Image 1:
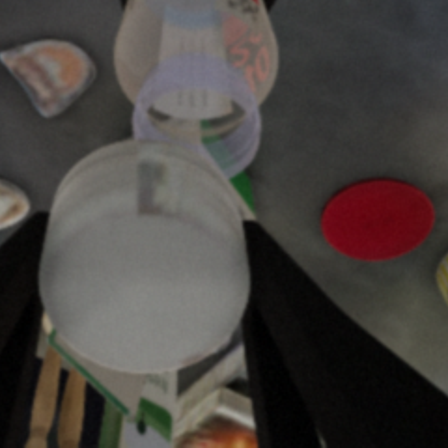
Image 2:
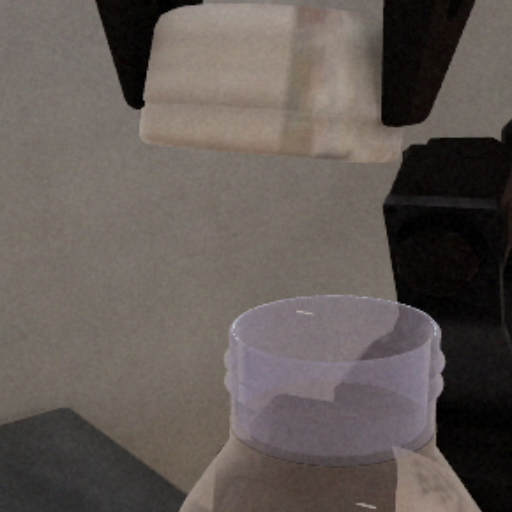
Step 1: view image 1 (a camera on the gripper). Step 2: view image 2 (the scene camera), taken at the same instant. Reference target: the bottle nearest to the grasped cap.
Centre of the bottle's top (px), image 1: [196, 138]
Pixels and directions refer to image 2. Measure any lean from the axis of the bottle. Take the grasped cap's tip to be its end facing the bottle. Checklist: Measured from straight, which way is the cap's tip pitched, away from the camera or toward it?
The tip is pitched 9° toward the camera.
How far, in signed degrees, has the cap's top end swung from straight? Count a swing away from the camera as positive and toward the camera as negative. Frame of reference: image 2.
+9°
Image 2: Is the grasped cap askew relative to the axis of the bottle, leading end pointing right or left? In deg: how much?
7 deg left
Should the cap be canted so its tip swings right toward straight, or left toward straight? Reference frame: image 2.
Right
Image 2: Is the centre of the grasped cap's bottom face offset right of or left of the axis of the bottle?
Left
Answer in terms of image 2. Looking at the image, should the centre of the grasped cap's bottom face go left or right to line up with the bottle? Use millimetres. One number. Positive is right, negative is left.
10.9
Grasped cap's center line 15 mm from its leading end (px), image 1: [144, 272]
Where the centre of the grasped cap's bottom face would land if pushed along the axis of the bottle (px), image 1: [154, 136]
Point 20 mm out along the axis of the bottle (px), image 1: [196, 194]
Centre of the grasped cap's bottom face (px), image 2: [265, 153]
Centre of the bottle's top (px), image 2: [332, 325]
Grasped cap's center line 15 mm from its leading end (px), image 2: [277, 56]
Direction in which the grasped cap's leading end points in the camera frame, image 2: [-0.08, 0.96, 0.26]
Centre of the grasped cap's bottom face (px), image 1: [145, 220]
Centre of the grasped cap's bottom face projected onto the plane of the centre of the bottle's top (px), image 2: [267, 319]
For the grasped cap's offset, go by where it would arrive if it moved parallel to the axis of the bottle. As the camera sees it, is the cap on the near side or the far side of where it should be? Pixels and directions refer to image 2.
the far side
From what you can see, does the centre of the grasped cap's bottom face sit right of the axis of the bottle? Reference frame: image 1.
No
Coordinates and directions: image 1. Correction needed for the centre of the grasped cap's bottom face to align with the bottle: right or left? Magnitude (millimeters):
11.5 mm right
